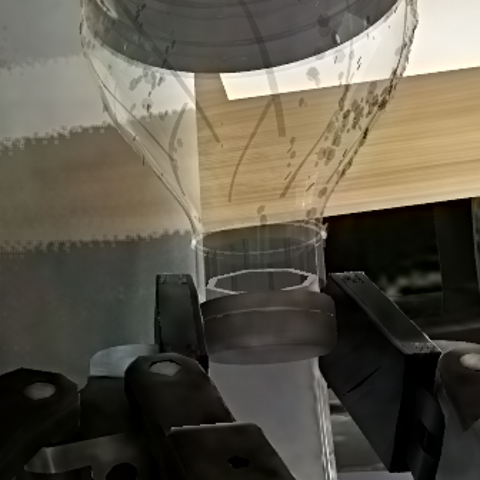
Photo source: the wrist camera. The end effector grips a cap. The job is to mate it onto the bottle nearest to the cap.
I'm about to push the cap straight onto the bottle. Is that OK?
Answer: Yes. It's lined up and straight, so guide it straight on.
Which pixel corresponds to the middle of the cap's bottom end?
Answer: (262, 305)
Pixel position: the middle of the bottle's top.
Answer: (260, 282)
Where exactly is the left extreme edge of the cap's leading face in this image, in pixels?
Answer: (192, 311)
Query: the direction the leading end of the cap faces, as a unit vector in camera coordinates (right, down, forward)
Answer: [-0.03, -0.97, 0.24]
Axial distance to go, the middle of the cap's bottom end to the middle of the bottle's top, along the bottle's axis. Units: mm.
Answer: 4.3 mm
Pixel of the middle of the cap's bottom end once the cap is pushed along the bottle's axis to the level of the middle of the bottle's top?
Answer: (260, 283)
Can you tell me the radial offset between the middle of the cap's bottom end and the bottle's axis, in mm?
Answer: 1.5 mm
